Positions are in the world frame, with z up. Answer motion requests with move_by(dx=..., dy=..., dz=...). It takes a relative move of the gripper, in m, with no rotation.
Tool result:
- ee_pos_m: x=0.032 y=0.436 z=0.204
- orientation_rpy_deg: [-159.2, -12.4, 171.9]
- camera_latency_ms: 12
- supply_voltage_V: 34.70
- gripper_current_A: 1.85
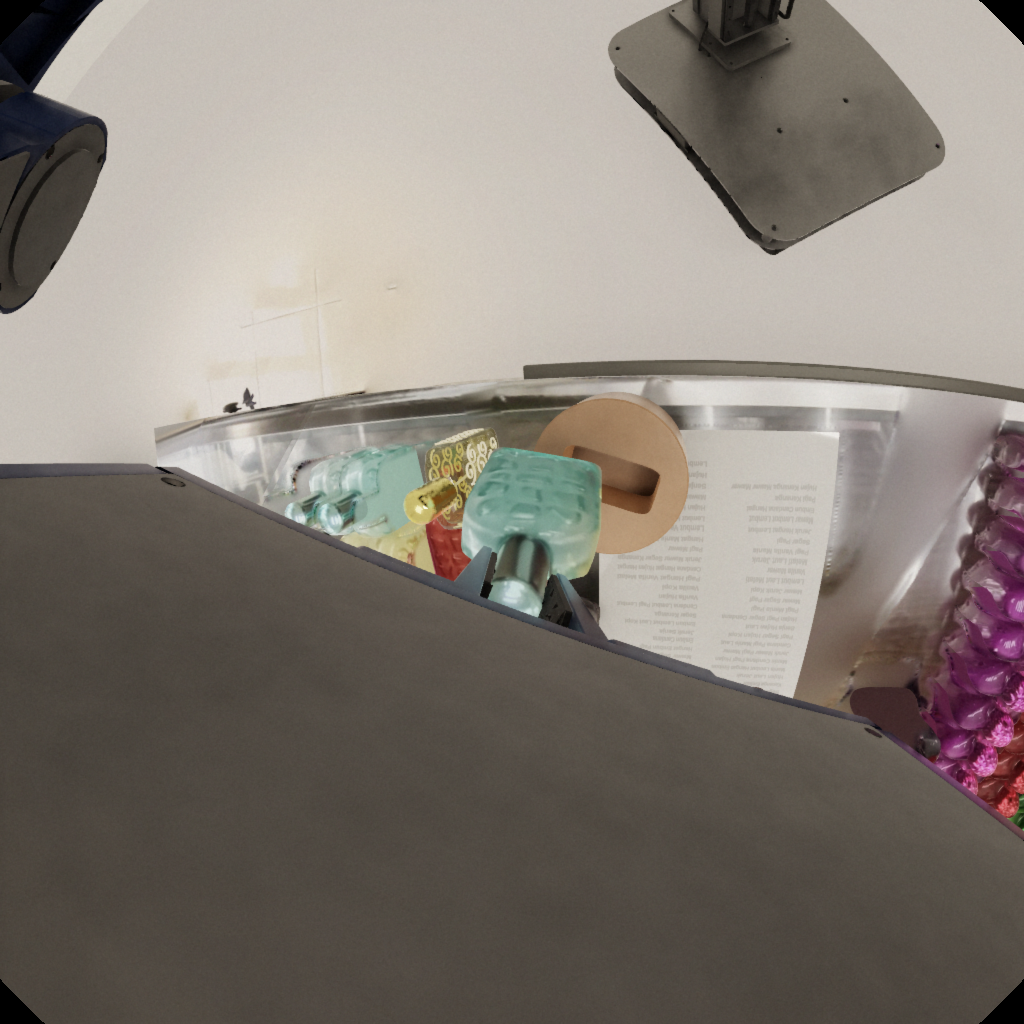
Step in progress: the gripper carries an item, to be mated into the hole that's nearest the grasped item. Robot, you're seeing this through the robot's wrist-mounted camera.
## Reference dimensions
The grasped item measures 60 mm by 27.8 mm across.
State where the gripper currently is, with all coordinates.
x=0.032 y=0.436 z=0.204
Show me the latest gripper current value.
1.85 A
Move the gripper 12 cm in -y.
move_by(dx=0.000, dy=-0.120, dz=0.000)
